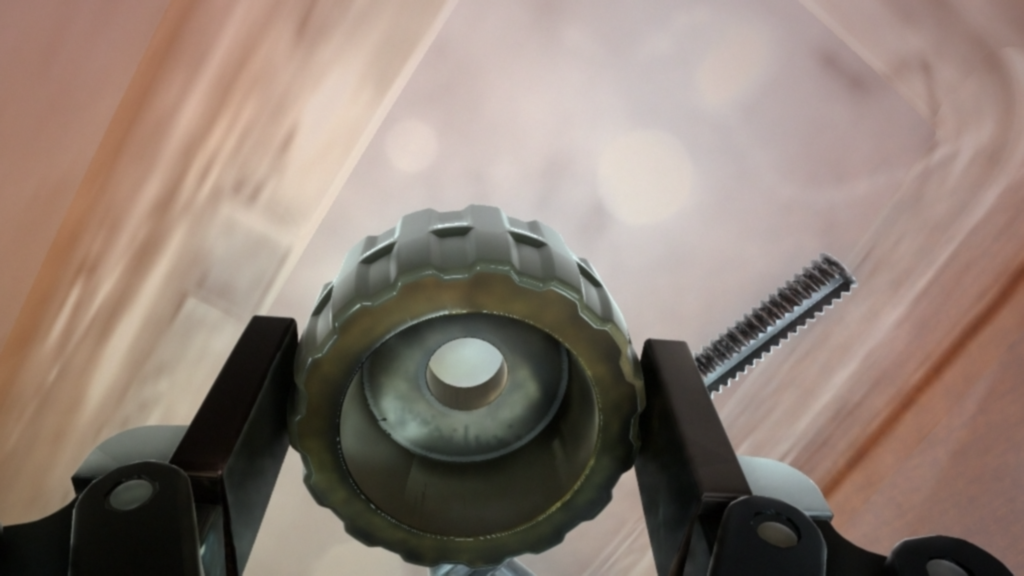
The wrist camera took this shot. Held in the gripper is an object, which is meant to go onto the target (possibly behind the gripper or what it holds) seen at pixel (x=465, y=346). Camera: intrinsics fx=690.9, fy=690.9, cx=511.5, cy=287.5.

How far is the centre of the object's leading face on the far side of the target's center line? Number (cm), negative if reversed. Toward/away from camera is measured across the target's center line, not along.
-0.05

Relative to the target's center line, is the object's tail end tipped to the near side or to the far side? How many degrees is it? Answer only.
near side, 3°

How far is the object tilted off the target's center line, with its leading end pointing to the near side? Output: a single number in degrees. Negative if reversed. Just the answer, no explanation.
-3

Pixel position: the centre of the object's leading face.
(465, 351)

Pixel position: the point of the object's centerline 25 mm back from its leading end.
(470, 417)

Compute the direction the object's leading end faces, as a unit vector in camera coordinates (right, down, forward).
[-0.10, -0.35, 0.93]

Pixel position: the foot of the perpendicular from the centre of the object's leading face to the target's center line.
(465, 353)

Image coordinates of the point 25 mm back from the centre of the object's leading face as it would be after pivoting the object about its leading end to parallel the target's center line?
(467, 424)

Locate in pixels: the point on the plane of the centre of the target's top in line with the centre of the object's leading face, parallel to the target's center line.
(465, 344)
